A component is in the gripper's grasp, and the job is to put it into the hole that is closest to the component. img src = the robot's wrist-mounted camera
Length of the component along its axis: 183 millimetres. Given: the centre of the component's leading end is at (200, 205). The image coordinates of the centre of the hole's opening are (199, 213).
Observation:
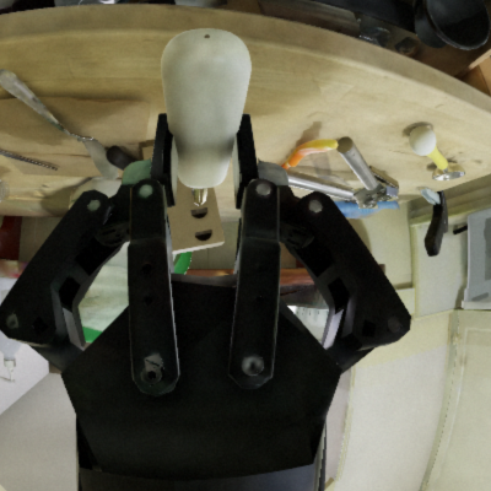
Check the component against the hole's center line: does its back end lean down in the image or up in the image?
up

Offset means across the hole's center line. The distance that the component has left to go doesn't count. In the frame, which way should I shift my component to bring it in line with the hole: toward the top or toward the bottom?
bottom

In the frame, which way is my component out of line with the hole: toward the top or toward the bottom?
top

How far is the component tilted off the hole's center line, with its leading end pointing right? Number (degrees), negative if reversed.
-1

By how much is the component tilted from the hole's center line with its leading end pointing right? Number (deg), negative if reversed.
-1

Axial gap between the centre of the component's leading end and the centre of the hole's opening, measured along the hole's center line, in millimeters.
Unclear when looking along the axis: roughly 5 to 34 mm. A look from the side would help.
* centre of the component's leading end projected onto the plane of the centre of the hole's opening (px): (200, 209)
